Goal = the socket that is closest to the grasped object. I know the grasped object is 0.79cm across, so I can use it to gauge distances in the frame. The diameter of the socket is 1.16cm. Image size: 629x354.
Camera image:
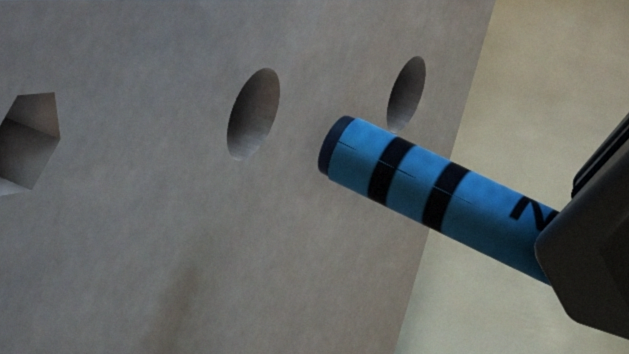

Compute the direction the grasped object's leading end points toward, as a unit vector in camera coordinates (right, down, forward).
[-0.86, -0.41, 0.29]
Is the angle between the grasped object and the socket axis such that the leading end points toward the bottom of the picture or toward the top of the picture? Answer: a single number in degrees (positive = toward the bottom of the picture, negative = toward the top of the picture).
-4.7
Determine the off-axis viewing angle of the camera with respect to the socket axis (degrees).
63.7
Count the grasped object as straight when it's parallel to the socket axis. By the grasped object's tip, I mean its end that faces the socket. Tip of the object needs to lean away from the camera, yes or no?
Yes
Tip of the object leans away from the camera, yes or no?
No
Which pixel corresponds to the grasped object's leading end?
(331, 142)
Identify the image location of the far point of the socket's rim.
(273, 121)
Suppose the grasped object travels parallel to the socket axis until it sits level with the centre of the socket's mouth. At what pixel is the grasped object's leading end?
(253, 113)
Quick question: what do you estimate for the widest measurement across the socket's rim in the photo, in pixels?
97
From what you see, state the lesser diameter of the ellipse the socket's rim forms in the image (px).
43
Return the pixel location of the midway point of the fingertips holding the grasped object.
(569, 247)
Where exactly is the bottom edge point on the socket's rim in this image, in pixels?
(236, 160)
